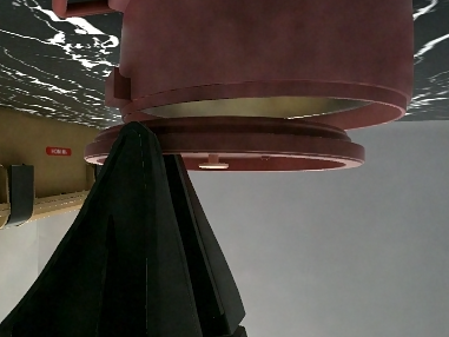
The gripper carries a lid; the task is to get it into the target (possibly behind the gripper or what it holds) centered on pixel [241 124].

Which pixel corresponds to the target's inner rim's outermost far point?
x=236, y=136
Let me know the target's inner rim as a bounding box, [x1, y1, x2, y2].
[124, 96, 400, 135]
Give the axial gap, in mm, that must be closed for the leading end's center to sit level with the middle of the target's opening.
11.1 mm
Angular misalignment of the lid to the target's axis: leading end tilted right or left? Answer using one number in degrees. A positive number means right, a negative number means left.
-1
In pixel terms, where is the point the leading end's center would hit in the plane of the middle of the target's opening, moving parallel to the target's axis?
x=209, y=124
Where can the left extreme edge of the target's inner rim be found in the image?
x=130, y=125
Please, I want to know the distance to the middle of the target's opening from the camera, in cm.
17.2 cm
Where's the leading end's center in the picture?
x=209, y=142
